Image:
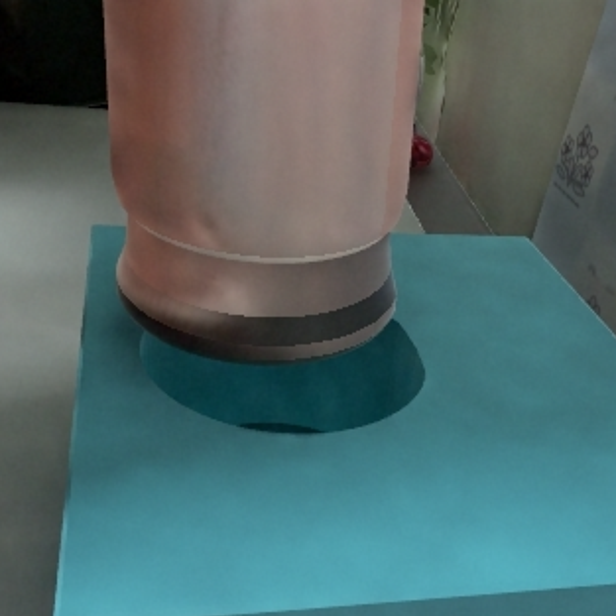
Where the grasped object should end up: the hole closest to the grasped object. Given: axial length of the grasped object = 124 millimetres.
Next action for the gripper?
Move the grasped object 5.0 mm right and 6.3 mm closer to the camera. Then slide it straight in.
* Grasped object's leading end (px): [259, 294]
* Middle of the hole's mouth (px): [286, 348]
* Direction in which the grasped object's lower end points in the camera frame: [-0.10, 0.78, 0.62]
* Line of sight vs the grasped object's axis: 63°
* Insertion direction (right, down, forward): [-0.11, 0.79, 0.61]
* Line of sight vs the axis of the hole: 61°
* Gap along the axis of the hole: 6.5 mm
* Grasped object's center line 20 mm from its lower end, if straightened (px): [264, 176]
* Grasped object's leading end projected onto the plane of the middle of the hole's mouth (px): [257, 329]
